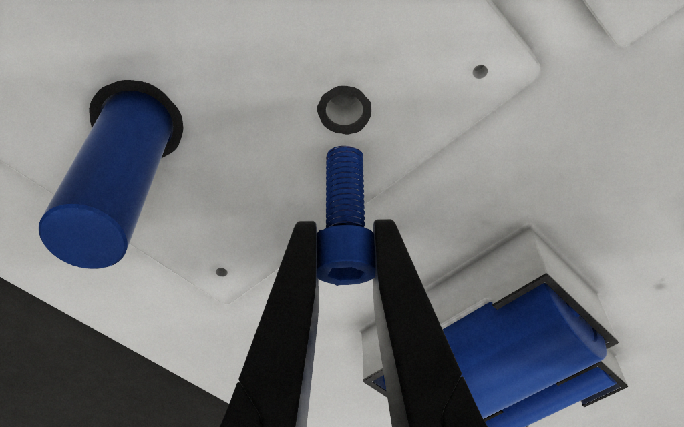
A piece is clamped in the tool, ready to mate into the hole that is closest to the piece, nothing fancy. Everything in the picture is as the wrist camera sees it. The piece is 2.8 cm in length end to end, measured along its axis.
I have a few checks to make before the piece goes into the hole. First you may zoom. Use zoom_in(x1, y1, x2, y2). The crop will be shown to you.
zoom_in(210, 60, 500, 350)
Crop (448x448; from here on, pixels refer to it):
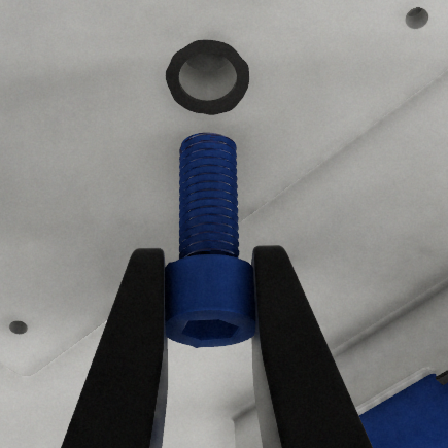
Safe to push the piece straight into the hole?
No. Swing the piece's back end 23 degrees closer to the camera, pivoting on its leading end. Shift the piece 2.5 mm closer to the camera. Then guide it straight in.
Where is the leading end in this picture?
[207, 146]
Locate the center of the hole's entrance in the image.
[207, 78]
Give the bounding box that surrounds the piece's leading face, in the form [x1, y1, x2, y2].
[179, 130, 236, 161]
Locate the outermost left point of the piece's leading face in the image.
[179, 146]
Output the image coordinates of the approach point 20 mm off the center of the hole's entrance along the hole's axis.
[209, 151]
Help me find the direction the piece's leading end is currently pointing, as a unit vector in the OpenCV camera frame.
[-0.01, -0.88, 0.47]
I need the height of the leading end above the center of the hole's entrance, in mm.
14.8 mm
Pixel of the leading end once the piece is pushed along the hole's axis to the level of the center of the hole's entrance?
[206, 92]
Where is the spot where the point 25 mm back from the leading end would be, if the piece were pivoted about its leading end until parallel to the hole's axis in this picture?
[210, 259]
